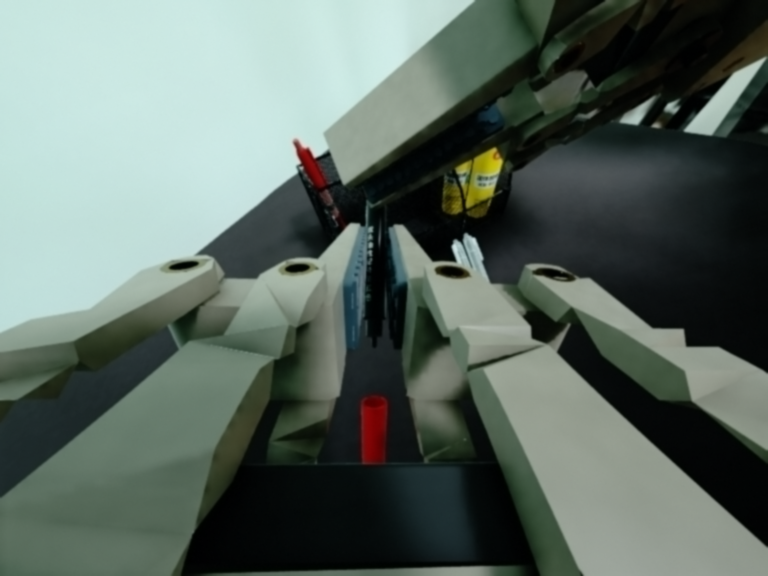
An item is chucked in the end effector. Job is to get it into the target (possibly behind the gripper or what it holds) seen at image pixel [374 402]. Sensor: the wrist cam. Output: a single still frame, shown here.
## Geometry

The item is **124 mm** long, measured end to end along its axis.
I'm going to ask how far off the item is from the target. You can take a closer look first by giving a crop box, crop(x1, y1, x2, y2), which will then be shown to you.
crop(220, 250, 420, 450)
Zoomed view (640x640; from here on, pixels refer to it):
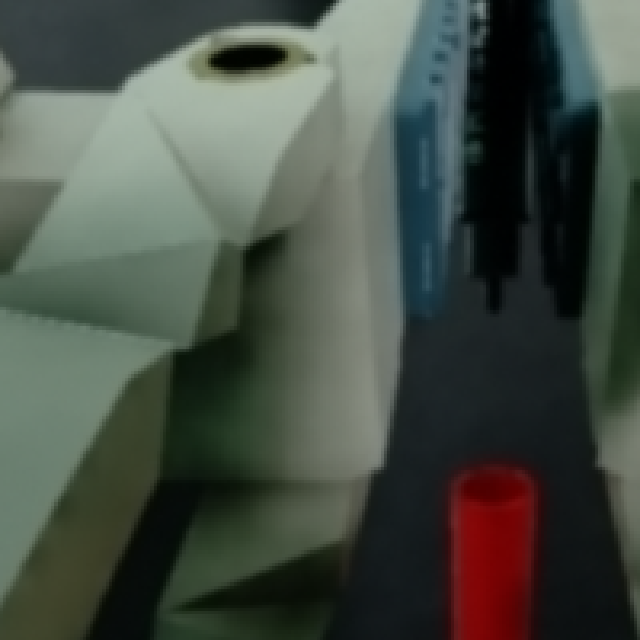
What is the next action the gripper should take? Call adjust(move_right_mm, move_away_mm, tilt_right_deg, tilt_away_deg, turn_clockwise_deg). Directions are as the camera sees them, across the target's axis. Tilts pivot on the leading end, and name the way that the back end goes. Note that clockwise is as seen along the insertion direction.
adjust(0.3, -2.4, 0, -21, 0)
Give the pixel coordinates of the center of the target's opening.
(493, 487)
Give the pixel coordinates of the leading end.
(493, 313)
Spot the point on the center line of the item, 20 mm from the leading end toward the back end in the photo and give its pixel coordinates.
(495, 156)
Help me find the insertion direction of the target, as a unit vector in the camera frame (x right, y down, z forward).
[-0.01, 1.00, 0.01]
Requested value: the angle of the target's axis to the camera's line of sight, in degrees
63.0
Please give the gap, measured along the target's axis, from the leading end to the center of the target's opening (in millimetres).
20
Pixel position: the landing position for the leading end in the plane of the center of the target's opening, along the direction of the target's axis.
(491, 477)
